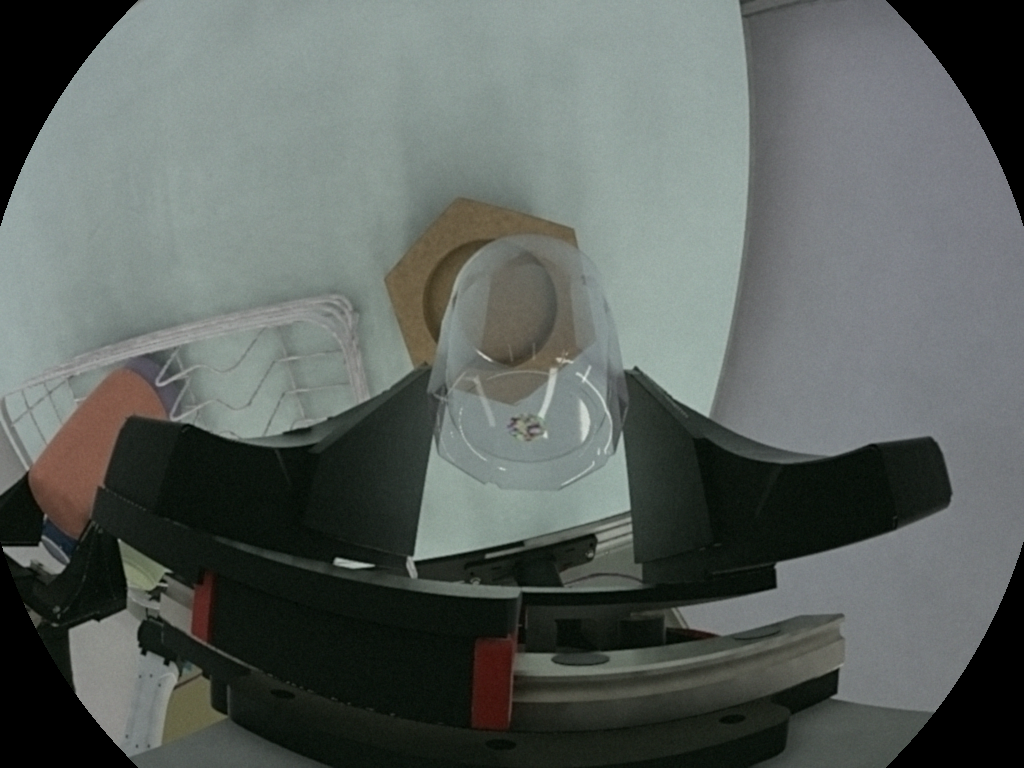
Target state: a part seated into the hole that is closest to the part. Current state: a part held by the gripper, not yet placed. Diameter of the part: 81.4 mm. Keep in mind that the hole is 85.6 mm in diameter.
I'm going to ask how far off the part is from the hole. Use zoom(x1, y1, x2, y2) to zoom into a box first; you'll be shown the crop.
zoom(300, 120, 740, 560)
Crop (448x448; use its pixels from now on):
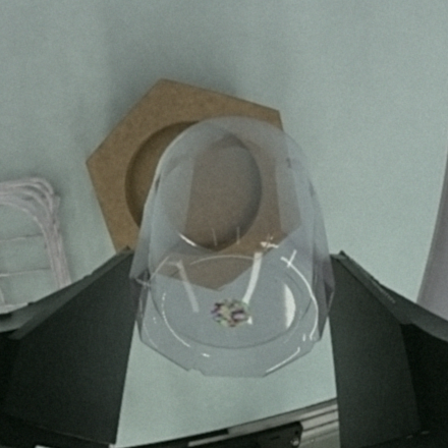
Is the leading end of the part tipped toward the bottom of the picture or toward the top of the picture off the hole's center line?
Up
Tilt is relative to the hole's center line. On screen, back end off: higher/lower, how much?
Lower, 13°
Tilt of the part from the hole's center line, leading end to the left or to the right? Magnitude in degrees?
Left, 1 degree
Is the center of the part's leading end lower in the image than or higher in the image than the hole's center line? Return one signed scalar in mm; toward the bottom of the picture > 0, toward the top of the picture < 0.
-7.9
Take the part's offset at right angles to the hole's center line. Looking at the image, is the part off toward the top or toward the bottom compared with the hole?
It's off toward the top of the image.
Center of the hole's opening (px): (191, 190)
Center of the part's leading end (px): (234, 191)
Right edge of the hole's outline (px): (262, 192)
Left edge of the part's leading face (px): (155, 191)
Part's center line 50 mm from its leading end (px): (232, 247)
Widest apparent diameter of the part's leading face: 158 px
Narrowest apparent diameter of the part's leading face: 141 px
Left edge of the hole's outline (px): (124, 191)
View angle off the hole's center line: 16 degrees
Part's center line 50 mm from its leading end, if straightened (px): (229, 221)
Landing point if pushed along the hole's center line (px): (236, 178)
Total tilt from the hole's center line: 13 degrees
